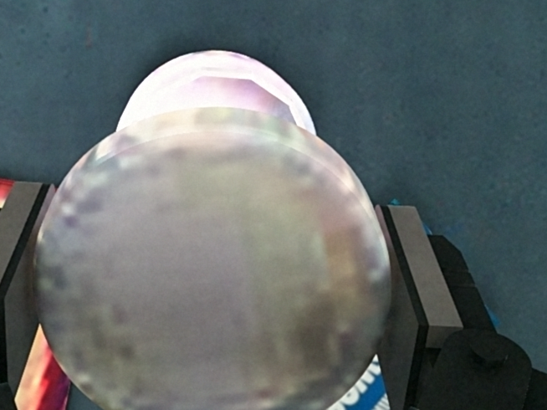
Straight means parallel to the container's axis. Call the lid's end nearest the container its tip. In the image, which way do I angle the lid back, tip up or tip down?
Tip down
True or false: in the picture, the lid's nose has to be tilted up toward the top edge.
False
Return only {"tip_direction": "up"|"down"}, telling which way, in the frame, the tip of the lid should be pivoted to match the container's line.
{"tip_direction": "down"}
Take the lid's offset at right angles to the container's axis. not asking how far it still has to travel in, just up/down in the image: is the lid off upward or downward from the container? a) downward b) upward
b
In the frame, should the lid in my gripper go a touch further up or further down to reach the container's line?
down
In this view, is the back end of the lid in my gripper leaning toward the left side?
Yes
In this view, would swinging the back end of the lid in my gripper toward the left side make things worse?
Yes
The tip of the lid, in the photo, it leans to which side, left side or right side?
right
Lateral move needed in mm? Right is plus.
5.8 mm
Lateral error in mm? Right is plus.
-5.8 mm
